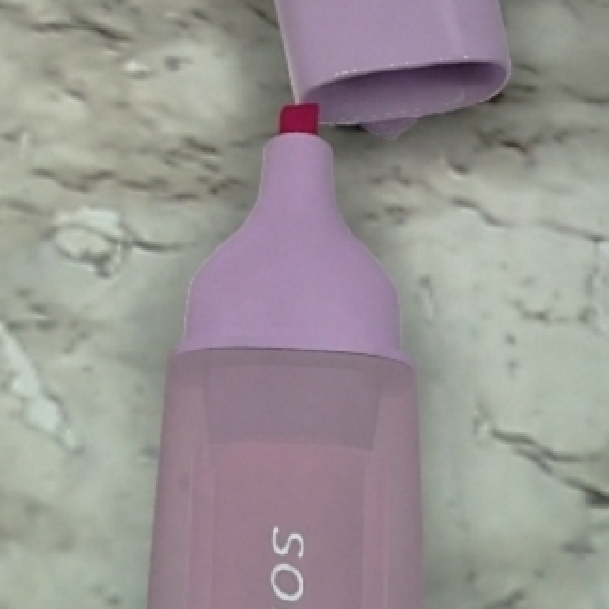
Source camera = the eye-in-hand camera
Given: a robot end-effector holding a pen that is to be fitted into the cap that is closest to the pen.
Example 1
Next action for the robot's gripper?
Swing the pen's rear end 10° right and 10° farther from the camera, pivoting on its leading end. Move the pen 11.4 mm right and 4.5 mm farther from the camera. Then push it straight in.
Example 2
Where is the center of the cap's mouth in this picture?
(405, 93)
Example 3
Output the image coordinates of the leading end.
(299, 102)
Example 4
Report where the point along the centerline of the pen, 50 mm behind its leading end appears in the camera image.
(287, 558)
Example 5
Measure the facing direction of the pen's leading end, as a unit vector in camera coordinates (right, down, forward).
[0.01, -0.94, 0.35]
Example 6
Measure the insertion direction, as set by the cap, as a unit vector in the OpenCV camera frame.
[-0.18, -0.97, 0.18]
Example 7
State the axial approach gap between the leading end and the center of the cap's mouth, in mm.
0.5 mm
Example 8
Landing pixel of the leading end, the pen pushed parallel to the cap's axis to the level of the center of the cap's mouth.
(298, 98)
